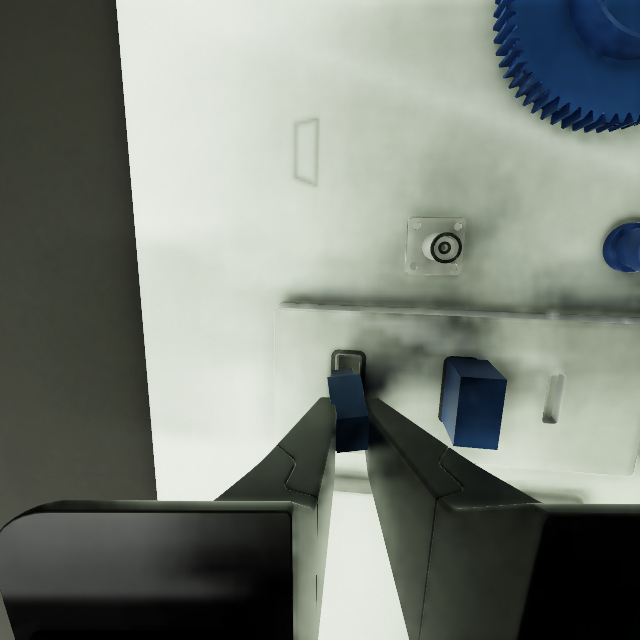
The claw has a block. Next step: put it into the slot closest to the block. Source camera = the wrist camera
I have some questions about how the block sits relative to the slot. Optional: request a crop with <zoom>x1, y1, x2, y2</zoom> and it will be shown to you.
<zoom>270, 310, 420, 460</zoom>
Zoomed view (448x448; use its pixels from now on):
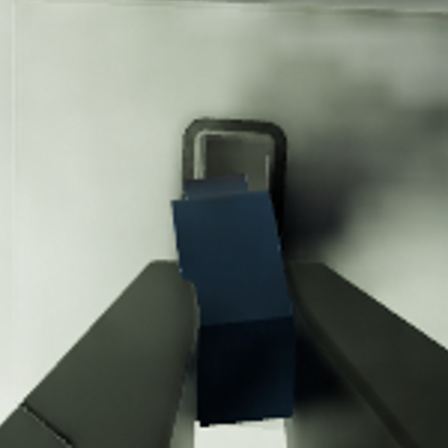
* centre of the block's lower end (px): [223, 255]
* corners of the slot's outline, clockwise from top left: [200, 134], [270, 138], [261, 304], [194, 300]
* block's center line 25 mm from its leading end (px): [245, 369]
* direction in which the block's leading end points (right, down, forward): [-0.01, -0.20, 0.98]
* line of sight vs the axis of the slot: 22°
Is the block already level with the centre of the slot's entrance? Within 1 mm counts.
yes
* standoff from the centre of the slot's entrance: 1 mm
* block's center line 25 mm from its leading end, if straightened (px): [210, 373]
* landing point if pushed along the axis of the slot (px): [223, 251]
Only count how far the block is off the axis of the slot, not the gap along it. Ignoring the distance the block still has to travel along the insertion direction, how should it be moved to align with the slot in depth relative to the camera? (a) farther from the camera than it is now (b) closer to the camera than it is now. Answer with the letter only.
b
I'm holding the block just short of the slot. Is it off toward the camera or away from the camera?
It's off away from the camera.
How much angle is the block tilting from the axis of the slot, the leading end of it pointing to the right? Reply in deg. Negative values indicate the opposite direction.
-7
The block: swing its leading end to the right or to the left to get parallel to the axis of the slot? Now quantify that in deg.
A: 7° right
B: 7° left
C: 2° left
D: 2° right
A
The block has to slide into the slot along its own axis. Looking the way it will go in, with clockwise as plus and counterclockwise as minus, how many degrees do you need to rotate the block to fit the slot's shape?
+8°
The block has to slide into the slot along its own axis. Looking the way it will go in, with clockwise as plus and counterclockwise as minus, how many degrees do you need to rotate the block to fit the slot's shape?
+8°
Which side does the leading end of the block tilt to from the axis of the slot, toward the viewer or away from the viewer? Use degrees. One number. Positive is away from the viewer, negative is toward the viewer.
+2
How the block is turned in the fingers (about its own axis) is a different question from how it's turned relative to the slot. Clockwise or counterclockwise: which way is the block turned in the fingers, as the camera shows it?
counterclockwise
